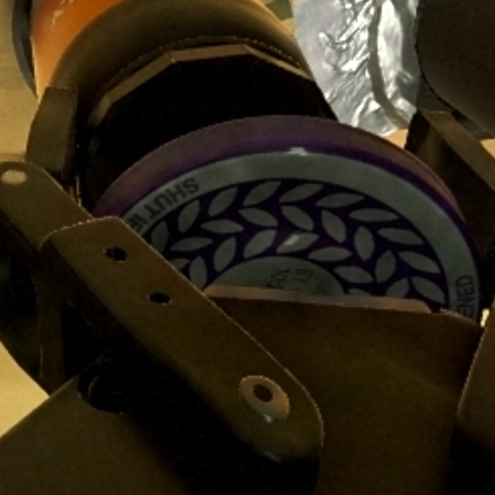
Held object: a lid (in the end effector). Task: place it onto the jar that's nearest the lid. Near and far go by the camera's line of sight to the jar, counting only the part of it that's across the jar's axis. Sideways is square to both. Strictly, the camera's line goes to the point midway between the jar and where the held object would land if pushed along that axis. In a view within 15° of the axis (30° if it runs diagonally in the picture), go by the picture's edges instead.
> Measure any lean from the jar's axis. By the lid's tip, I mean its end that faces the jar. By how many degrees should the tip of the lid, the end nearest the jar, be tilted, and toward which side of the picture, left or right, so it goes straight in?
9.3° to the left
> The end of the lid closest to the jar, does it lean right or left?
It leans right.
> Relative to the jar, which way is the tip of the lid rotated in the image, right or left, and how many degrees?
Right, 9.3 degrees
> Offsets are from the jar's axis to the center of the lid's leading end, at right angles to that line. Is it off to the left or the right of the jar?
left
